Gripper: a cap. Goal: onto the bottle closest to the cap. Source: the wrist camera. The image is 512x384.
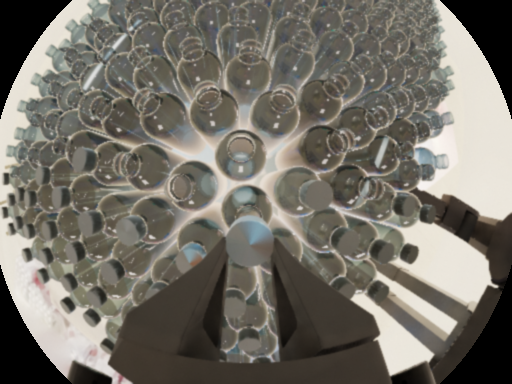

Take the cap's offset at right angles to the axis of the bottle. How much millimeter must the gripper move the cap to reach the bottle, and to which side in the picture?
2.1 mm to the right

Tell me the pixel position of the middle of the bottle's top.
(249, 221)

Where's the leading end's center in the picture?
(249, 236)

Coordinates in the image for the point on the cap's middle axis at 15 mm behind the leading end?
(249, 243)

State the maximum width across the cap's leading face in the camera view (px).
43 px

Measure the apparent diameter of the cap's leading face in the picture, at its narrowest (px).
41 px

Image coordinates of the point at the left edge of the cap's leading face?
(228, 236)

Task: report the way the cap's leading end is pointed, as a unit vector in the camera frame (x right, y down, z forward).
[-0.03, -0.04, 1.00]

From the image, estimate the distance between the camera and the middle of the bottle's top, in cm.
15.9 cm

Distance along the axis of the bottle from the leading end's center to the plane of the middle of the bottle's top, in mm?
Unclear from nearly end-on: roughly 34 to 51 mm. A side view would settle it.

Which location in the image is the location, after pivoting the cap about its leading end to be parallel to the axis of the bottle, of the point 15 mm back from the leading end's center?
(251, 244)
